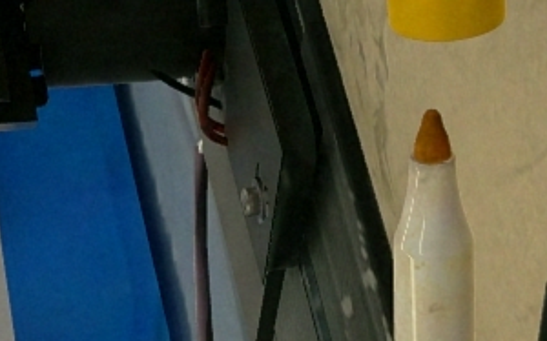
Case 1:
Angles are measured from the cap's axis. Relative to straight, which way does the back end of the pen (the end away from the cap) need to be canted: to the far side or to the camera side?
Far side

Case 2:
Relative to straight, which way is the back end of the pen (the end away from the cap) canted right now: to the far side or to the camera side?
Camera side

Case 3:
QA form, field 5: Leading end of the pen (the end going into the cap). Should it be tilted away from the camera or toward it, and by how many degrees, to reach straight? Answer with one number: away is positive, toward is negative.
-3°

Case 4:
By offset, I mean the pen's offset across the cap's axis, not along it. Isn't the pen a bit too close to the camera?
Yes

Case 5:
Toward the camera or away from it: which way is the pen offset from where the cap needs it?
Toward

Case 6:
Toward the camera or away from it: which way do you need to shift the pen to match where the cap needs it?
Away

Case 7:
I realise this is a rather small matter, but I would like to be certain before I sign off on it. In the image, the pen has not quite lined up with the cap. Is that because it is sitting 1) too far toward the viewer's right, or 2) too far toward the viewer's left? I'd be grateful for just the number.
2

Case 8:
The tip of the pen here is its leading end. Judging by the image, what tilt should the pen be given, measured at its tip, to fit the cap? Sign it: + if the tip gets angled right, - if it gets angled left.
-3°
